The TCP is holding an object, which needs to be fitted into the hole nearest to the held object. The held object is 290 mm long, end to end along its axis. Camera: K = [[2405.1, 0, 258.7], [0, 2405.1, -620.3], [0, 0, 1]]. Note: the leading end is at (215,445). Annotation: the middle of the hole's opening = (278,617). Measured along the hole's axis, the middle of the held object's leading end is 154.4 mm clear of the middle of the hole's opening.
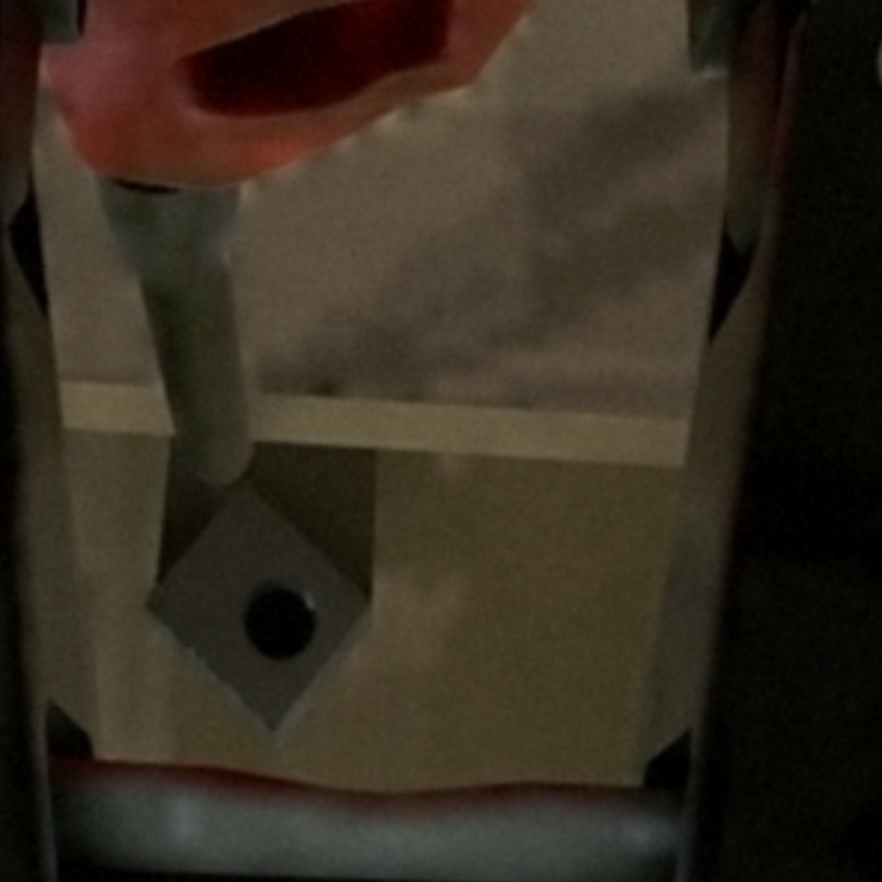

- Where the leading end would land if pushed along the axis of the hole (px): (251,622)
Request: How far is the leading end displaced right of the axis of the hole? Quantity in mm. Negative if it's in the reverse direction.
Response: -5
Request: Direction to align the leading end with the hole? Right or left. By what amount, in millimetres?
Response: Right, 5 mm
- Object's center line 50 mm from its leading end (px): (202,353)
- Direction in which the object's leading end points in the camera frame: [0.02, 0.58, 0.82]
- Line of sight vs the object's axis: 12 deg
